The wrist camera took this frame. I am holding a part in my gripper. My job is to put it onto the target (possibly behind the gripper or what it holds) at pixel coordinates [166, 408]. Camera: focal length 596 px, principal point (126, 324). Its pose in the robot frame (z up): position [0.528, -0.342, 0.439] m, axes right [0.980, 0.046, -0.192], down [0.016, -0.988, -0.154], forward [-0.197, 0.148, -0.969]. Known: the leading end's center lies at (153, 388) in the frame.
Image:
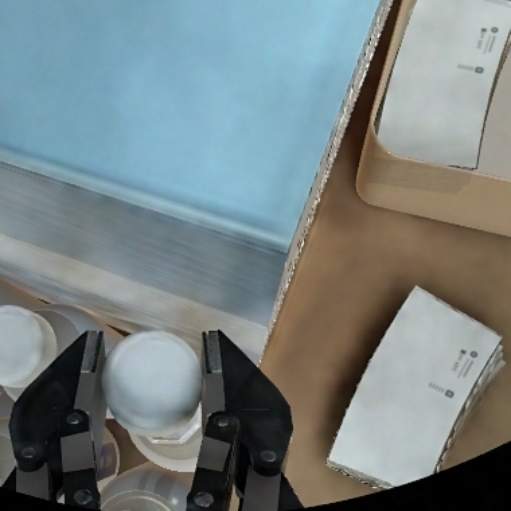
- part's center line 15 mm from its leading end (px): (151, 378)
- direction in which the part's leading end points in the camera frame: [0.07, 0.31, 0.95]
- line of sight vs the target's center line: 7 deg
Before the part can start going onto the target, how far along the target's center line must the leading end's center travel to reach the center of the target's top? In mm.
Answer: Can't tell exactly when looking along the axis: about 12 to 35 mm. A look from the side would help.
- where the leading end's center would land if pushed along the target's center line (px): (161, 391)
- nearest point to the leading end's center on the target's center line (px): (158, 407)
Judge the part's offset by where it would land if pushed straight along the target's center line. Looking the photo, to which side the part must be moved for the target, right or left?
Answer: Right
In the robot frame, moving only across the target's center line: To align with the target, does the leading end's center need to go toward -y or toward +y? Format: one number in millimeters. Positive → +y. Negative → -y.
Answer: -6.0
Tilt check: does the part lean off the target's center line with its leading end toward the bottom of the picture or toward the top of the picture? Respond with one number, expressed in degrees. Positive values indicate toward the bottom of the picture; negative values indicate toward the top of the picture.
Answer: 9
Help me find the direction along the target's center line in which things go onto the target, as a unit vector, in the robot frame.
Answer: [0.00, 0.00, -1.00]
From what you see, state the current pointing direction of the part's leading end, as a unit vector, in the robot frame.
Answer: [-0.11, -0.17, -0.98]
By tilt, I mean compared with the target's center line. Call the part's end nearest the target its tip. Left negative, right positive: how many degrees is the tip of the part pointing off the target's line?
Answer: -7°
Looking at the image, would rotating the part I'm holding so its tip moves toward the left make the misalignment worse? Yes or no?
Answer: Yes
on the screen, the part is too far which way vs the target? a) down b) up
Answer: b
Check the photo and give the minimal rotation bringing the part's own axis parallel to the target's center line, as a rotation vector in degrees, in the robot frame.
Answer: [10, -6, 0]
